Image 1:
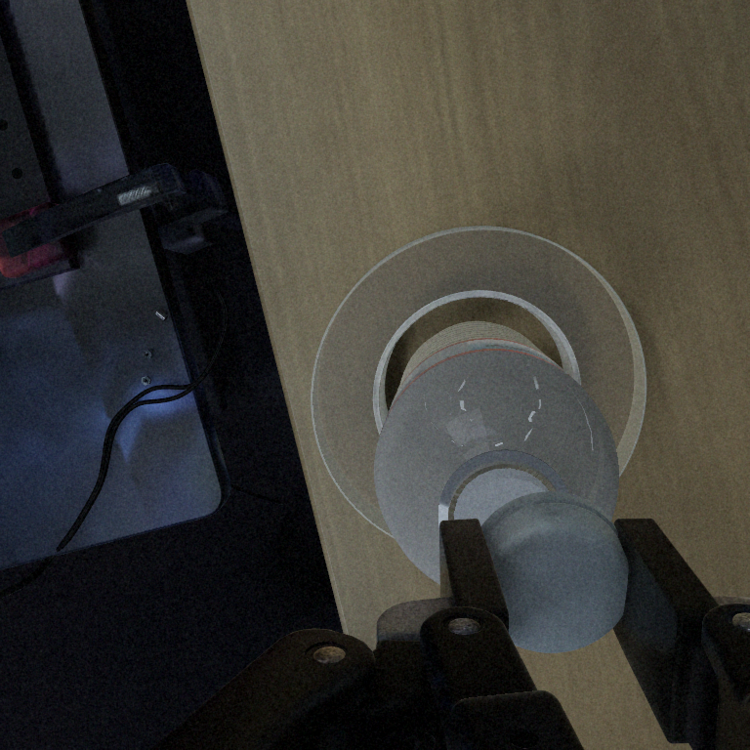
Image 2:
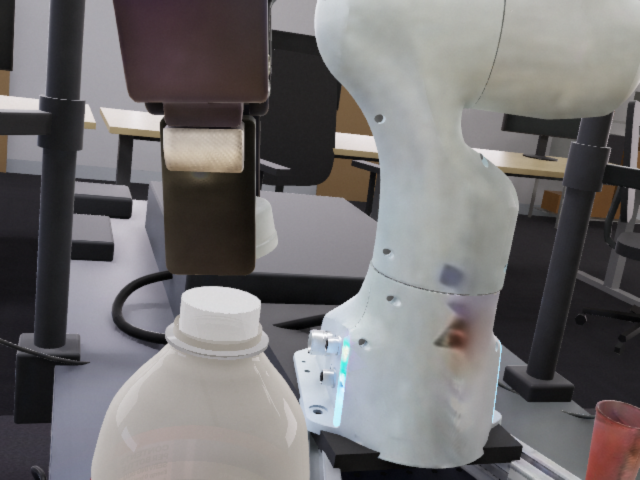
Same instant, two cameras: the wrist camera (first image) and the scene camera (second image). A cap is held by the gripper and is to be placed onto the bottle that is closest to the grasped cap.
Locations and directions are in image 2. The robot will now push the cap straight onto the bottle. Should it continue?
Not yet. Swing the cap's back end 14° to the right and 4° away from the viewer, pivoting on its leading end. Shift the cap 5.7 mm away from the viewer. Then slide it straight on.
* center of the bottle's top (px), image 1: [508, 531]
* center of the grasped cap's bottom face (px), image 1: [545, 557]
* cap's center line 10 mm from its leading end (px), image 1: [555, 588]
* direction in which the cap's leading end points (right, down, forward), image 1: [0.00, -0.36, 0.93]
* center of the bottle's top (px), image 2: [221, 298]
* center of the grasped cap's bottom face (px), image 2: [225, 249]
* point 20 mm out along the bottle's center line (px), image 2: [229, 229]
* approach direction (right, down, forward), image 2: [-0.14, 0.96, 0.23]
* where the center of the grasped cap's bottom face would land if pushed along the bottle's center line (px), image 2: [219, 305]
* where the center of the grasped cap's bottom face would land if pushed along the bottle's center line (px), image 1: [536, 532]
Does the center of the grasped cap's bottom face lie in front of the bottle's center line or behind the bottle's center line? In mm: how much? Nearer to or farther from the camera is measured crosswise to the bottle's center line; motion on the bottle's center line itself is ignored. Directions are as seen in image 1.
1.7 mm behind
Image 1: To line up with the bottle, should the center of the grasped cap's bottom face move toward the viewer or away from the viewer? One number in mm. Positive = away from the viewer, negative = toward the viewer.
-1.7
